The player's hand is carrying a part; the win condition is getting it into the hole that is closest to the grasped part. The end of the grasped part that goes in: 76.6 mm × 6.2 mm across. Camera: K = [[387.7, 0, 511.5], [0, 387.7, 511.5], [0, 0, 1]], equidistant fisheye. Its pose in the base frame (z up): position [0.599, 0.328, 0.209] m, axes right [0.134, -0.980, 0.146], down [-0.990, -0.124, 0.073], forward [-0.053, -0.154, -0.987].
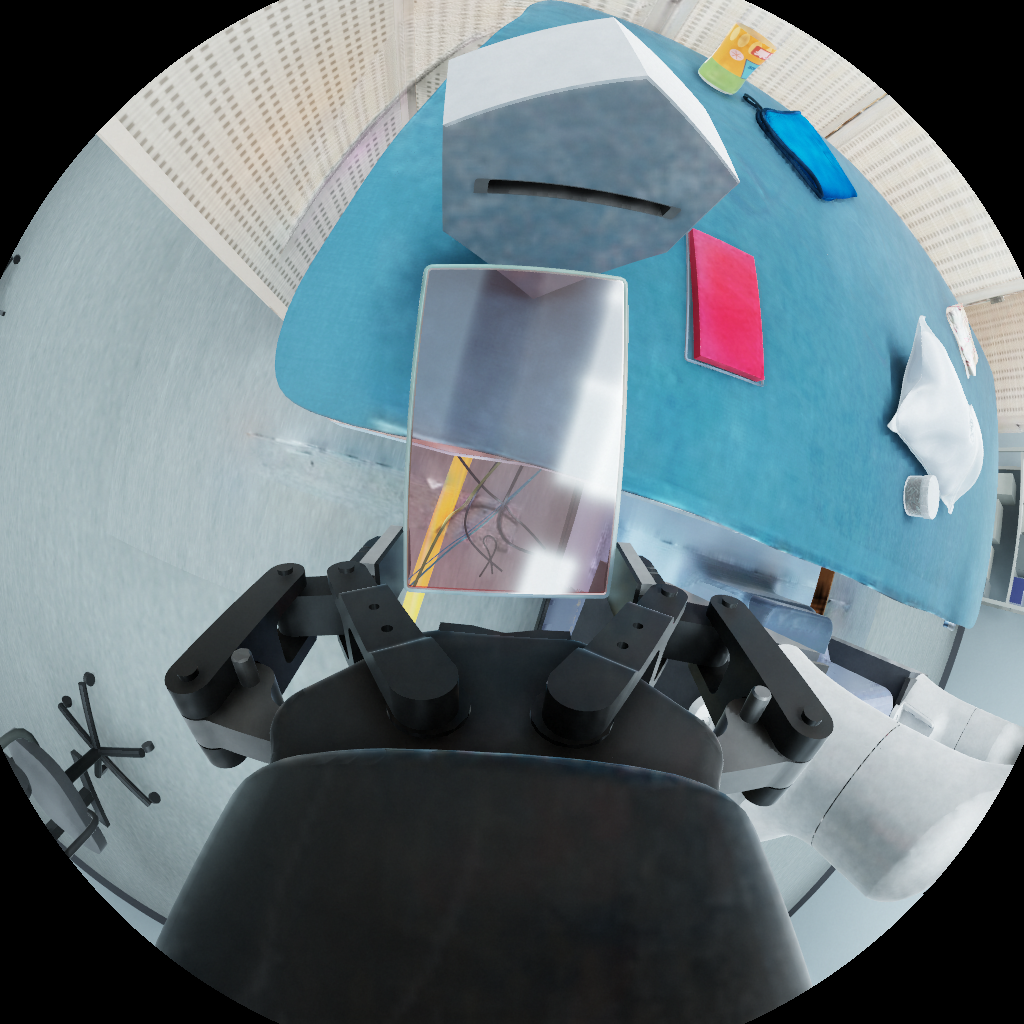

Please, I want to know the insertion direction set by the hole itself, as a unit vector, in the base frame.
[0.98, 0.18, 0.00]

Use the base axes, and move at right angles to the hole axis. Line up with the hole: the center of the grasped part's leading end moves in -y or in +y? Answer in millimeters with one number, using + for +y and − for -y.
-25.7

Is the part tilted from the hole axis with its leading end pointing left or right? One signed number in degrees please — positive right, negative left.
7

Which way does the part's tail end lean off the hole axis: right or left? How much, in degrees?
Left, 7 degrees

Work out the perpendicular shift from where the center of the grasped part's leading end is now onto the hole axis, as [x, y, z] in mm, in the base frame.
[4.8, -25.7, 3.8]

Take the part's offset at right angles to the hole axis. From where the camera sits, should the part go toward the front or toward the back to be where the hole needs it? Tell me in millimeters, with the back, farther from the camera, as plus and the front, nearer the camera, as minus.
+4.5 mm

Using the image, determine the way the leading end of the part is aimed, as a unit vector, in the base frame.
[0.99, 0.09, 0.13]

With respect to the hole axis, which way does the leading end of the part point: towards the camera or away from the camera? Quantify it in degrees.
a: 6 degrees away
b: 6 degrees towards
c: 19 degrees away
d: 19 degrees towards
b

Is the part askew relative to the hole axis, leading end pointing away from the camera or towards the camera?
Towards

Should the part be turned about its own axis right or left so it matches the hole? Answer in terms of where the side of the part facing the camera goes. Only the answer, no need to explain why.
Right

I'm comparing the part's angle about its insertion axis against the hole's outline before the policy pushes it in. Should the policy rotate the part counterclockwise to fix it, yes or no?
No.

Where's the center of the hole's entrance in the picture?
(584, 194)

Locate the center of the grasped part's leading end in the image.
(525, 267)

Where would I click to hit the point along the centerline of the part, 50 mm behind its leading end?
(517, 396)

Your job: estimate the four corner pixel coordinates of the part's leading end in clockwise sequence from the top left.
(425, 263), (625, 275), (621, 281), (428, 269)

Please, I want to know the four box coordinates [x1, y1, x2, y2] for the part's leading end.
[425, 263, 625, 281]

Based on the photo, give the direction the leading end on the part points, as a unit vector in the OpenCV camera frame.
[0.06, -0.98, -0.19]

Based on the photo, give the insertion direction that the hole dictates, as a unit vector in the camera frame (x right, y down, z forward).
[-0.05, -1.00, -0.08]

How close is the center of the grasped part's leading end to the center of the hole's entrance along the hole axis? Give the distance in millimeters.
39.1 mm

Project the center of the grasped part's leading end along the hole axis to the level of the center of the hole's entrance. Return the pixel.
(519, 193)

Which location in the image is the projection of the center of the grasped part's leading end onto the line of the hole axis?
(596, 268)

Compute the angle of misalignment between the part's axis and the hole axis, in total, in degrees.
9 degrees

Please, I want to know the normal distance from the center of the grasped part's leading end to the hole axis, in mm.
26.4 mm
